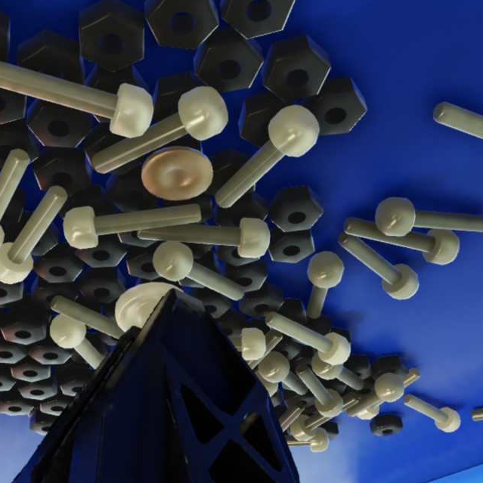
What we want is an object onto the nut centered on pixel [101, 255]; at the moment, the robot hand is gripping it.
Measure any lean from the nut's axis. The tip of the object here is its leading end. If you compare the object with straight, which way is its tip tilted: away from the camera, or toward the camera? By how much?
Away from the camera, 8.2 degrees
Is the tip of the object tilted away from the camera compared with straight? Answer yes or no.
yes
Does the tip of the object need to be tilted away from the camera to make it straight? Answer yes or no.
no
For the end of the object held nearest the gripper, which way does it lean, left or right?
right
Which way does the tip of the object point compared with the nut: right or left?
Left
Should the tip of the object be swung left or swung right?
It should be swung right.
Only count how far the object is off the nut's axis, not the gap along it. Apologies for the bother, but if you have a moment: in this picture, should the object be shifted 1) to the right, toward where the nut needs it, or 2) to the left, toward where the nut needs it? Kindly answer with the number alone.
2
